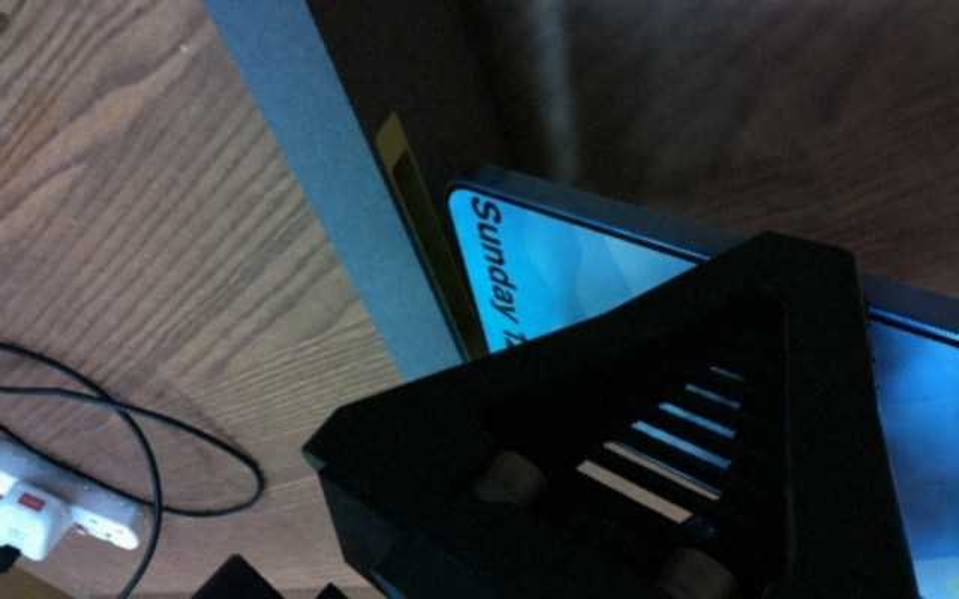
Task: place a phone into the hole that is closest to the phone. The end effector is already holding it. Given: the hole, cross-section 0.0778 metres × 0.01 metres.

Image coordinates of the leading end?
[477, 283]
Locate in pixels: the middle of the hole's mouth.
[450, 284]
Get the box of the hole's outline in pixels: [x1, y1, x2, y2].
[390, 146, 493, 392]
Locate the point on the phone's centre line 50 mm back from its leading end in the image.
[653, 356]
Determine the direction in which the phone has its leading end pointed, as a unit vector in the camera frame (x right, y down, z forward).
[-0.77, -0.33, 0.54]
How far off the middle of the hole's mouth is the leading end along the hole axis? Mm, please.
7.8 mm
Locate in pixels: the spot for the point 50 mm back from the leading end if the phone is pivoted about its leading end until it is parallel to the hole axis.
[676, 282]
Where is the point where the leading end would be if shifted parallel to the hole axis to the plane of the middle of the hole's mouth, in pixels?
[450, 284]
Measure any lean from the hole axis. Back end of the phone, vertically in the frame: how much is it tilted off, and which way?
19°, down
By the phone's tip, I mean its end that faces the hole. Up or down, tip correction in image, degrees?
Down 19°
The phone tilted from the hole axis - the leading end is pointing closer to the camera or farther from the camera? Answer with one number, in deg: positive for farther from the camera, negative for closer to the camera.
+12
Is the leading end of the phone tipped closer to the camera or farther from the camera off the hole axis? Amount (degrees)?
Farther, 12°
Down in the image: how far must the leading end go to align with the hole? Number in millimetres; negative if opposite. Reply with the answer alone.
+0.1
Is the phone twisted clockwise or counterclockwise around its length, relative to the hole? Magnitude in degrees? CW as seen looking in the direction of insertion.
Counterclockwise, 1°
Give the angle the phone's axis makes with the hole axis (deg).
22°
